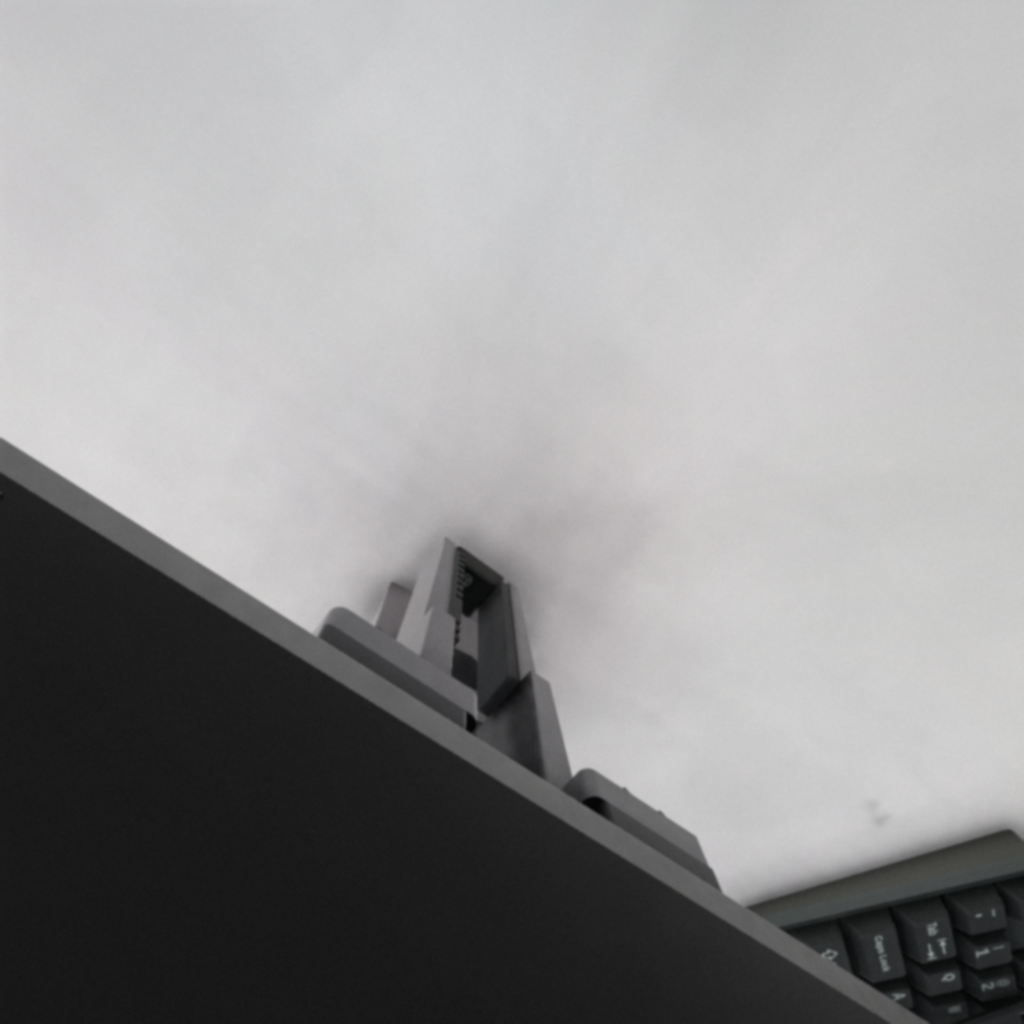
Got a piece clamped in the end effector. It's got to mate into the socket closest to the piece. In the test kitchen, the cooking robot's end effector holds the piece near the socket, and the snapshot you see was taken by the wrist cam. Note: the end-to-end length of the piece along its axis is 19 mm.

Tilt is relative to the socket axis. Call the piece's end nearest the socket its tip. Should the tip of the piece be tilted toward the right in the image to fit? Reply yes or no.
yes
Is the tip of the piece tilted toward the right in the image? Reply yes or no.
no
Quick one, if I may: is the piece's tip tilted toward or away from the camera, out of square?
Away
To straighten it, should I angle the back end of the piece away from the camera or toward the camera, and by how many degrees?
Away from the camera, 2 degrees
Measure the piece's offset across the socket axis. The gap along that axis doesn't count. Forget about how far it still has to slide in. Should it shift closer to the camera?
Yes
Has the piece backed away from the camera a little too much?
Yes
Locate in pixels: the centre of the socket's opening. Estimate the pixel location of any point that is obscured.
x=460, y=666
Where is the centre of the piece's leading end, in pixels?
x=445, y=605
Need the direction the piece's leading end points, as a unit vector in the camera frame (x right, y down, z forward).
[-0.63, 0.73, 0.28]
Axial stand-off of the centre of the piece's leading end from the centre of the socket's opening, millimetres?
10 mm
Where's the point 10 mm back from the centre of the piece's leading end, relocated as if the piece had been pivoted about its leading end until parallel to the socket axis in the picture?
x=461, y=579
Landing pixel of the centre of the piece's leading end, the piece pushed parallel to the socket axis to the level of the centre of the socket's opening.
x=430, y=630
